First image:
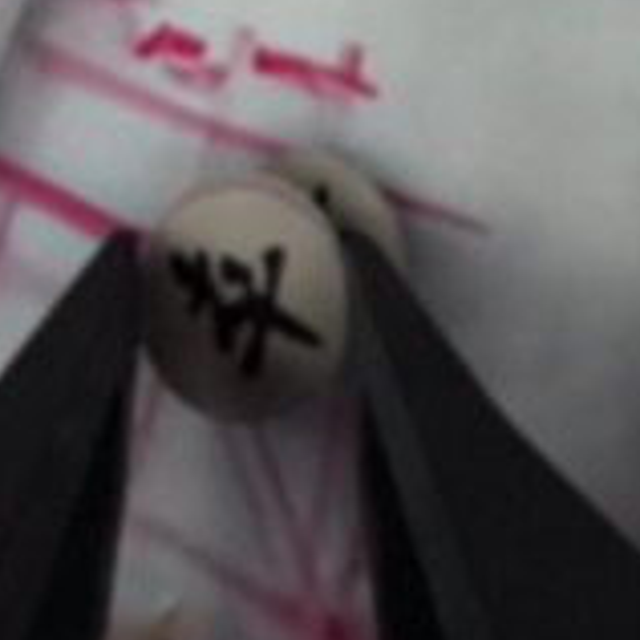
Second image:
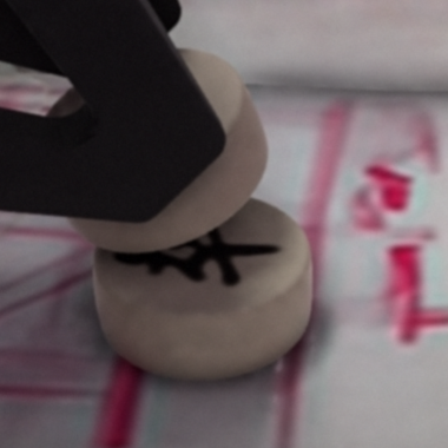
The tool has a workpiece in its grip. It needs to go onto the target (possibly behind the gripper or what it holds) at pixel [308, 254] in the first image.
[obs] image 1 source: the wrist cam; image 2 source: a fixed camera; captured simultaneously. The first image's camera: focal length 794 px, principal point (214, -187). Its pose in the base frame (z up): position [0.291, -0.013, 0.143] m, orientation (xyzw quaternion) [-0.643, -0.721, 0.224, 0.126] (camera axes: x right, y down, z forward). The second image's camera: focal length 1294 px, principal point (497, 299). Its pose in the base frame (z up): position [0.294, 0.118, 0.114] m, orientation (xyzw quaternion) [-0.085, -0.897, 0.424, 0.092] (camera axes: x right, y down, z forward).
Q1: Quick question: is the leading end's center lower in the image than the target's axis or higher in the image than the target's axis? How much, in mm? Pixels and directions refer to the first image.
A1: 2.2 mm lower

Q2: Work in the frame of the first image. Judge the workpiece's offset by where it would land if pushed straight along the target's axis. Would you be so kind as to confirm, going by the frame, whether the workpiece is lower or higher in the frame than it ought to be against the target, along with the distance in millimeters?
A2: Lower, 2.2 mm

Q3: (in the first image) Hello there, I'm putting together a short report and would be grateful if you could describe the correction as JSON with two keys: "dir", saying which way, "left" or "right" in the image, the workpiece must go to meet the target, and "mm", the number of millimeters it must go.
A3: {"dir": "right", "mm": 8.8}

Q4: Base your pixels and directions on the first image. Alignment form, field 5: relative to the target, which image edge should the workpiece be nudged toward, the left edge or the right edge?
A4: Right edge

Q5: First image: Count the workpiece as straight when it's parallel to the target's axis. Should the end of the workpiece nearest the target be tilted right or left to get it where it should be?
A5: right

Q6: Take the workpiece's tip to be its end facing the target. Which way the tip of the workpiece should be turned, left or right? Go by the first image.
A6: It should be turned to the right.

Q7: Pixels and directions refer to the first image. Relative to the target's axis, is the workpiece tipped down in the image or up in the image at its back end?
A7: down

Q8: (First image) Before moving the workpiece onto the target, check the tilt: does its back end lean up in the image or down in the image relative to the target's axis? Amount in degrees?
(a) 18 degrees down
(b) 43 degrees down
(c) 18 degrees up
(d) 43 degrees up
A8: a
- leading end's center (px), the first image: (243, 273)
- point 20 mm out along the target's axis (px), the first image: (308, 254)
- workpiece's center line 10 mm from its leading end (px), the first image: (242, 304)
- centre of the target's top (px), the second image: (203, 248)
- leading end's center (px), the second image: (169, 178)
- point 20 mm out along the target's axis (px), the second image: (194, 107)
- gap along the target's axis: 4.9 mm
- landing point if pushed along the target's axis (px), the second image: (171, 210)
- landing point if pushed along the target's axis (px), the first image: (246, 272)
